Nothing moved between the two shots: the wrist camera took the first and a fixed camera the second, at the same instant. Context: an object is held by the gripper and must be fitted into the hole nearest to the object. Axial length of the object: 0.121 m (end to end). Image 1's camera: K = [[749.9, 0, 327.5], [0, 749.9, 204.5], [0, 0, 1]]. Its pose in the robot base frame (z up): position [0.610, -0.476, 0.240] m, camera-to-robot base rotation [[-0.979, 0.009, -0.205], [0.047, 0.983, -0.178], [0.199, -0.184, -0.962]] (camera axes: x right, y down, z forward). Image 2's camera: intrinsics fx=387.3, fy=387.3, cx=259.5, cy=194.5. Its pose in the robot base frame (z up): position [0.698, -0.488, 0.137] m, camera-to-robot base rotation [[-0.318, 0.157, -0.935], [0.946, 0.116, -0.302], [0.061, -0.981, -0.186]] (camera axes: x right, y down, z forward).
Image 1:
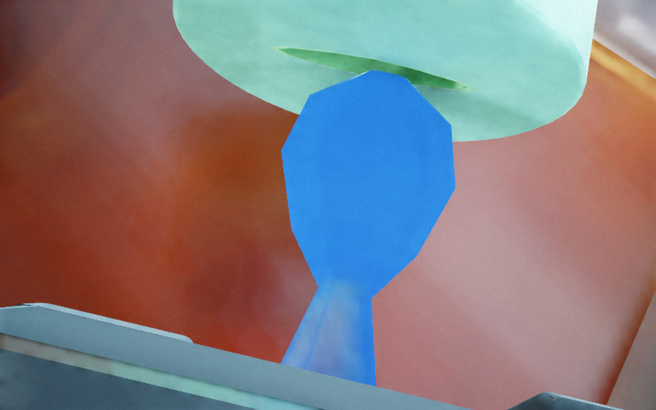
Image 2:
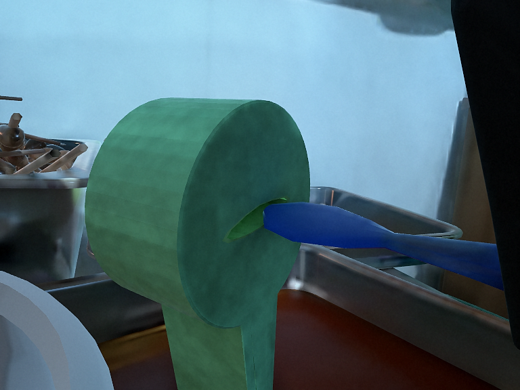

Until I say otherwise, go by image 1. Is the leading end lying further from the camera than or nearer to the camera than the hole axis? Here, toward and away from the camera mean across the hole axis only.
nearer
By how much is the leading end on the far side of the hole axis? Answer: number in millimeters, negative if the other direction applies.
-1.8
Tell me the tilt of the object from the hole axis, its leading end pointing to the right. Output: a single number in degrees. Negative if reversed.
0
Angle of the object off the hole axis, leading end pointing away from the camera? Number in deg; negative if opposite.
-2
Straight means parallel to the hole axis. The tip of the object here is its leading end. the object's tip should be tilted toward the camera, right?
no
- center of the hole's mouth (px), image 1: (372, 68)
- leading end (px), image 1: (387, 75)
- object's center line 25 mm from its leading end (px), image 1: (361, 198)
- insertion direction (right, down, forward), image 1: [0.21, -0.95, 0.22]
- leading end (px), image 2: (268, 209)
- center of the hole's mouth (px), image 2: (260, 216)
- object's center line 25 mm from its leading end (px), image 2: (333, 225)
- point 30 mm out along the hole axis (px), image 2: (339, 233)
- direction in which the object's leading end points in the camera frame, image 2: [-0.83, -0.19, 0.52]
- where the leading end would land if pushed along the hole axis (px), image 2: (264, 208)
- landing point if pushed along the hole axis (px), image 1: (389, 67)
